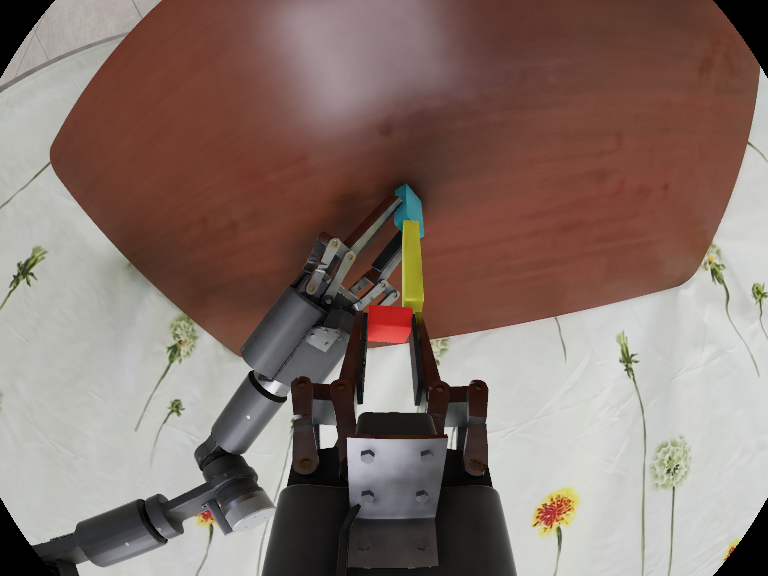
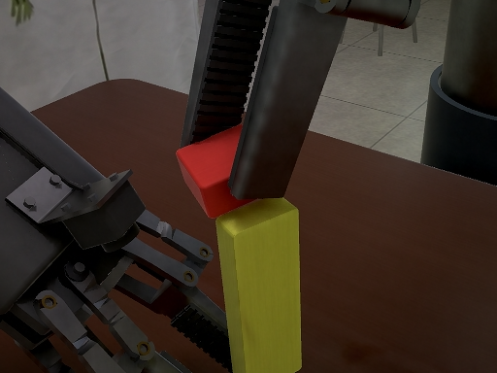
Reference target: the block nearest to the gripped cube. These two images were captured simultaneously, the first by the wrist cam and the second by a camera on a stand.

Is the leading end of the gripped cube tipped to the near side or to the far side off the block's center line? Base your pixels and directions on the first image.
near side
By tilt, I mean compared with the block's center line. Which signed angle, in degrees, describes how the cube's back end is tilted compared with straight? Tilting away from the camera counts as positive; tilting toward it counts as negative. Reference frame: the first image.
+9°
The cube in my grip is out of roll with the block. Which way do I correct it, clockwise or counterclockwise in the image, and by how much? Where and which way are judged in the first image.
Counterclockwise, by 8°.
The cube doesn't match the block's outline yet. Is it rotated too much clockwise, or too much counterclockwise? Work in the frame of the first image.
It's rotated too much clockwise.
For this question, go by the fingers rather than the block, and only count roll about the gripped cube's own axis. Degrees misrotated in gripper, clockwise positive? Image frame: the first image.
+7°
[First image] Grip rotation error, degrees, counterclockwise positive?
-7°
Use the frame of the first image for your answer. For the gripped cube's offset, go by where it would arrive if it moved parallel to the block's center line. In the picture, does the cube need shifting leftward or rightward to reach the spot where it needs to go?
It needs shifting rightward.
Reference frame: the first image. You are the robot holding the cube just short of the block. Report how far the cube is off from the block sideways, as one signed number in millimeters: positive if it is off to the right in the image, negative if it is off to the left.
-17.3 mm
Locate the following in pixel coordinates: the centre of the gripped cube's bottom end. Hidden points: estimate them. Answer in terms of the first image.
(387, 314)
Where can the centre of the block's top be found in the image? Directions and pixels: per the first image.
(412, 311)
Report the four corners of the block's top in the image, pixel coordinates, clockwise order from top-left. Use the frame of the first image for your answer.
(404, 299), (424, 300), (419, 323), (401, 322)
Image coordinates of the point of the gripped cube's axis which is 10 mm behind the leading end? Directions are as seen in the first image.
(387, 328)
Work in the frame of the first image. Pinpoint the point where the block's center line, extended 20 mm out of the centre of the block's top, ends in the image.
(413, 336)
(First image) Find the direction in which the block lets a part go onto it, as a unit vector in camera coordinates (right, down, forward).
[0.03, -0.76, 0.64]
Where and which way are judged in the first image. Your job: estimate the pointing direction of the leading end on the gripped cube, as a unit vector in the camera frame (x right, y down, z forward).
[0.02, -0.86, 0.51]
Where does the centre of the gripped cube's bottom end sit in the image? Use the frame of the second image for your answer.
(231, 184)
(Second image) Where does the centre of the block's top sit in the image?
(257, 211)
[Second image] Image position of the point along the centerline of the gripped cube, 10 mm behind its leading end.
(226, 164)
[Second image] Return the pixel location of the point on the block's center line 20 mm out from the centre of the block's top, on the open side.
(254, 164)
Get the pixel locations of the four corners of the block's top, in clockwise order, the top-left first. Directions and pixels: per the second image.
(214, 216), (278, 191), (299, 207), (233, 234)
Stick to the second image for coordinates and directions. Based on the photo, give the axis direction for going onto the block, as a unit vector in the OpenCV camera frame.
[0.05, 0.84, 0.54]
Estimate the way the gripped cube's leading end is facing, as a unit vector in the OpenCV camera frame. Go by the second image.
[0.18, 0.77, 0.61]
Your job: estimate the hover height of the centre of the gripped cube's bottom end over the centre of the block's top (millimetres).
3.0
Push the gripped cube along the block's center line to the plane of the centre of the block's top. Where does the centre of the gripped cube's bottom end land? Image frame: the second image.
(232, 191)
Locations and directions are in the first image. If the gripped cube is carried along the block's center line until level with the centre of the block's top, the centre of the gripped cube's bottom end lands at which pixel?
(388, 311)
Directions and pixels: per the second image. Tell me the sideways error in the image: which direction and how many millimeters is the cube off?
Left, 8.9 mm
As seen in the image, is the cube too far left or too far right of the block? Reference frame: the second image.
Too far left
